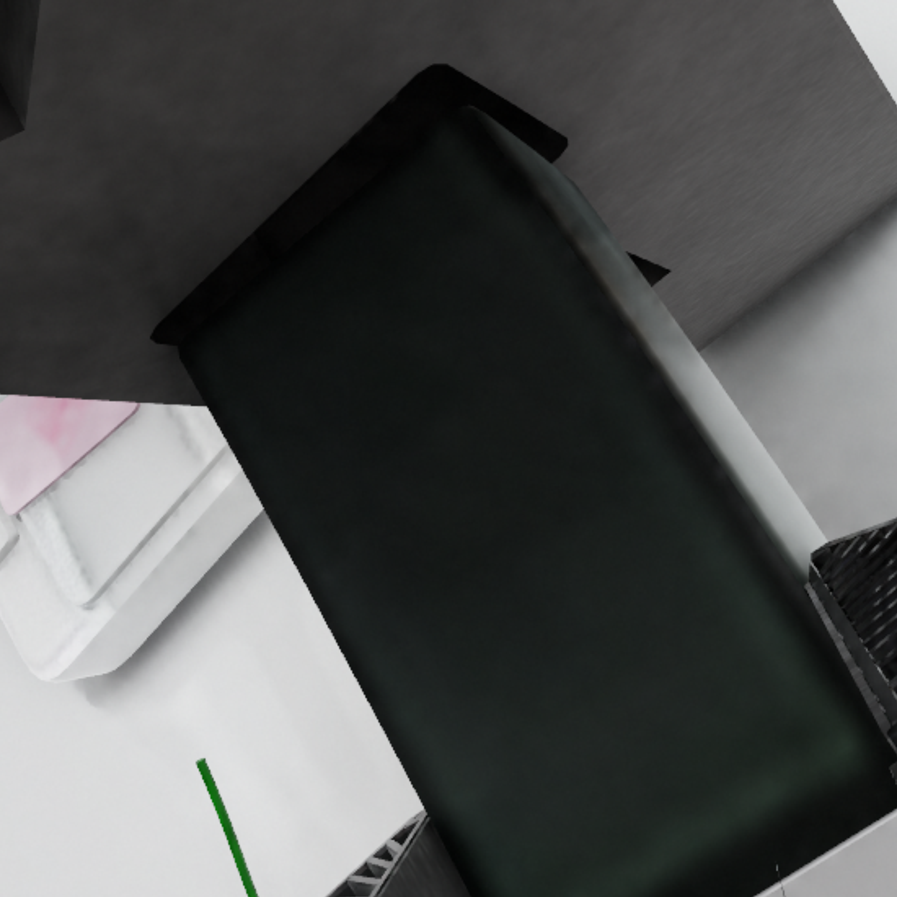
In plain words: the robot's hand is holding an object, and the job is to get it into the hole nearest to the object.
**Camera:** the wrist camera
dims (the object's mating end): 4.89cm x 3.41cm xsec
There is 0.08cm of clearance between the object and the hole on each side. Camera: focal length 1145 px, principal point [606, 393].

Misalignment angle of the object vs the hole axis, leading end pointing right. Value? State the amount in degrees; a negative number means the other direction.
0
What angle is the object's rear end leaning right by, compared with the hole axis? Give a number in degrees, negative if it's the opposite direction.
0
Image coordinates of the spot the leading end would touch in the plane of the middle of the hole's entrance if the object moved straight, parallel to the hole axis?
[377, 245]
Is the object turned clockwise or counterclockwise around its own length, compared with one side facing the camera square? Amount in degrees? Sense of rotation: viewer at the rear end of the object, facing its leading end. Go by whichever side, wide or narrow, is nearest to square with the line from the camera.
19° counterclockwise
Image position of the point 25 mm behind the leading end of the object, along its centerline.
[476, 405]
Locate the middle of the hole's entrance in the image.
[371, 235]
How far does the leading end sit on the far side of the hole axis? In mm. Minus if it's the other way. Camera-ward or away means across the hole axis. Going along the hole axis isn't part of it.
3
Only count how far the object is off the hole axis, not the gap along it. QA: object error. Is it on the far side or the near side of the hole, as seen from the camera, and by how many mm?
Far side, 3 mm
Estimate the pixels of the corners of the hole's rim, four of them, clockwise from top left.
[139, 341], [434, 56], [576, 141], [326, 364]
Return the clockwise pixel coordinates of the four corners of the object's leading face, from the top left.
[167, 341], [458, 90], [566, 173], [321, 373]
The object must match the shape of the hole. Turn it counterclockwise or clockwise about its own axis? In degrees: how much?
5° counterclockwise
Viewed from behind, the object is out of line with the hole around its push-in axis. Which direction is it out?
Clockwise
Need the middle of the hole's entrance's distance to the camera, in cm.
15.2 cm
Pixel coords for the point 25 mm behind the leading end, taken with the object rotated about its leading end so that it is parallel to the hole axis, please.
[475, 405]
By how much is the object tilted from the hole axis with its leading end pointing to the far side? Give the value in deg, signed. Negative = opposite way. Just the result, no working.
0
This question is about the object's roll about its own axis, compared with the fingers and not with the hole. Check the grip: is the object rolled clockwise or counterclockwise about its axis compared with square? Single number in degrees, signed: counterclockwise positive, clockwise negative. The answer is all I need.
8
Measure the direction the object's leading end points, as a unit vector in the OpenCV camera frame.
[-0.53, -0.80, 0.28]
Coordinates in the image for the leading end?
[380, 251]
